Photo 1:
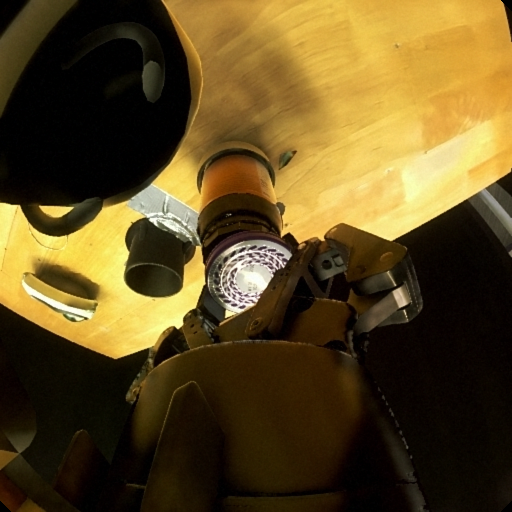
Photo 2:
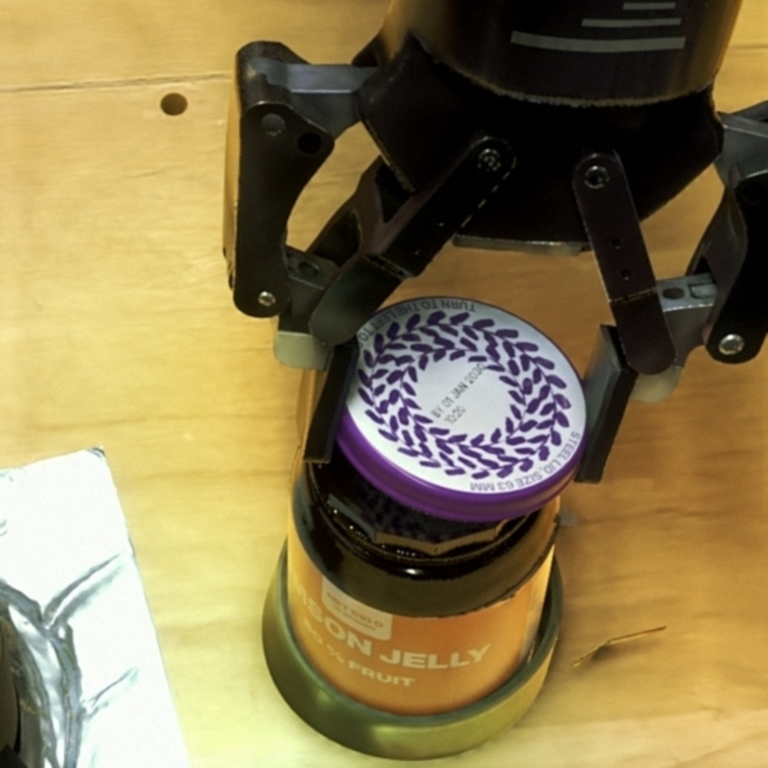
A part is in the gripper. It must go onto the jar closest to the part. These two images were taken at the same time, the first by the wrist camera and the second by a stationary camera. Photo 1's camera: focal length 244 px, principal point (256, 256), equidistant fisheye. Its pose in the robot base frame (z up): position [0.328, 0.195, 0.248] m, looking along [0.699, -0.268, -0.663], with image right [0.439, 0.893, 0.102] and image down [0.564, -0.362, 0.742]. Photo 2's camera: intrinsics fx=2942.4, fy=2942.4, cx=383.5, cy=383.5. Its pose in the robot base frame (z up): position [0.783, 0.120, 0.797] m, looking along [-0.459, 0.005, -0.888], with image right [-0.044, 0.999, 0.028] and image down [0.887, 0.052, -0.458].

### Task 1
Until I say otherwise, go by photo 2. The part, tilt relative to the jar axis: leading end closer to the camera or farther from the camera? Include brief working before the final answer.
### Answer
If it were straight, the part would be seen about 27° from end-on
It's seen about 42° from end-on
Its rear end leans 42 - 27 = 15° farther from the camera, so its leading end points closer to the camera
Answer: Closer

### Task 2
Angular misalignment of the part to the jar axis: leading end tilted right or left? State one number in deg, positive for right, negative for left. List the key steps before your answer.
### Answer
Leading end at (455, 416)
10 mm back along its center line: (465, 391)
If it were straight, that would be at (457, 398)
The difference has a component of 6.6 px right
At about 4.07 px/mm, that's 6.6 / 4.07 = 1.6 mm
Its rear end leans asin(1.6 / 10) = 9° that way, so its leading end points left
Answer: -9

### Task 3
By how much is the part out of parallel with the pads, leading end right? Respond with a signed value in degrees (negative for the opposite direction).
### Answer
0

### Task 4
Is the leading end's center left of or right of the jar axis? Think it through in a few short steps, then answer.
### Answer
Leading end at (455, 416), jar at (430, 436)
Gap along the axis ≈ 14.5 mm
Pushed straight on, it lands at (452, 442)
Its miss has a component of 22.9 px right
Scale that way ≈ 3.95 px/mm
Offset = 22.9 / 3.95 = 5.8 mm
Answer: Right

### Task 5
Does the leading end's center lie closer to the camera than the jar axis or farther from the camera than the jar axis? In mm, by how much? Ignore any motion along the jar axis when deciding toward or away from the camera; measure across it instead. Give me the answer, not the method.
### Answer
1.1 mm closer

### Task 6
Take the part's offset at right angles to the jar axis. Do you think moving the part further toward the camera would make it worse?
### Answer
Yes
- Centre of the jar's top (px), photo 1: (242, 259)
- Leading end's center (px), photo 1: (252, 272)
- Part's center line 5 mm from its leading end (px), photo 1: (253, 277)
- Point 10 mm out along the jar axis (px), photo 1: (243, 269)
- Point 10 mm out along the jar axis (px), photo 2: (432, 418)
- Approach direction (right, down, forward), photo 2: [-0.03, 0.46, 0.89]
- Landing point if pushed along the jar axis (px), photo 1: (250, 257)

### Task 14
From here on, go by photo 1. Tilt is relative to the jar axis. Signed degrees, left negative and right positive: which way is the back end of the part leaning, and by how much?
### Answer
+4°
